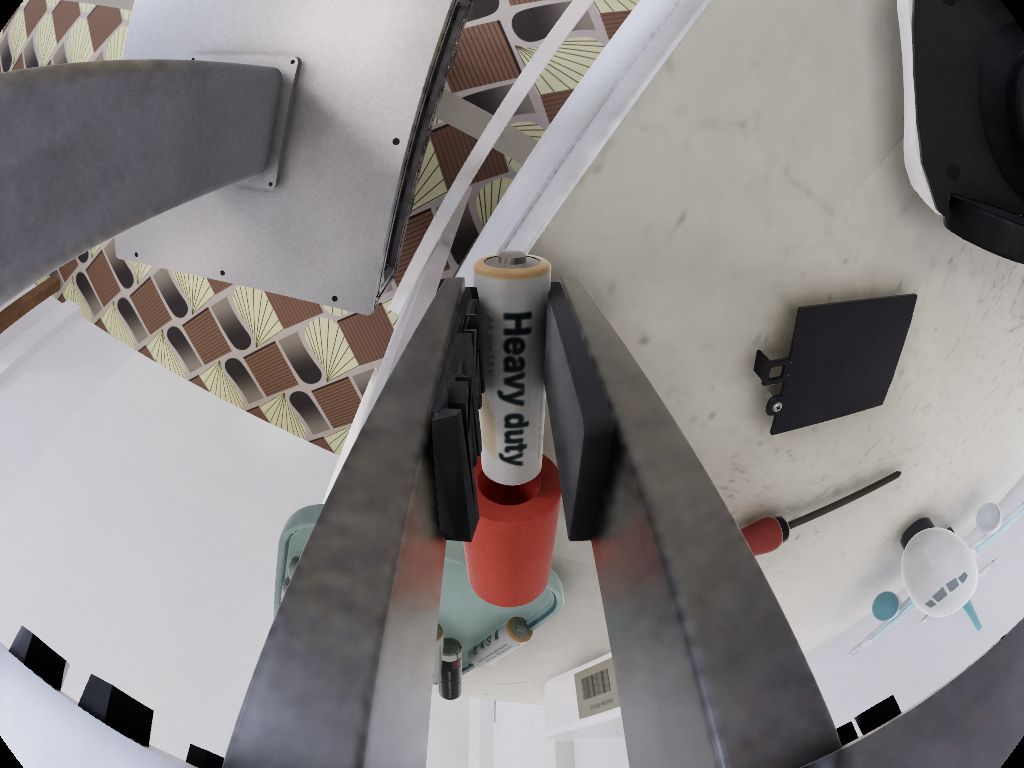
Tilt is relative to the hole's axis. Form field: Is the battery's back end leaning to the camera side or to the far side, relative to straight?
The back end leans 4° to the far side.
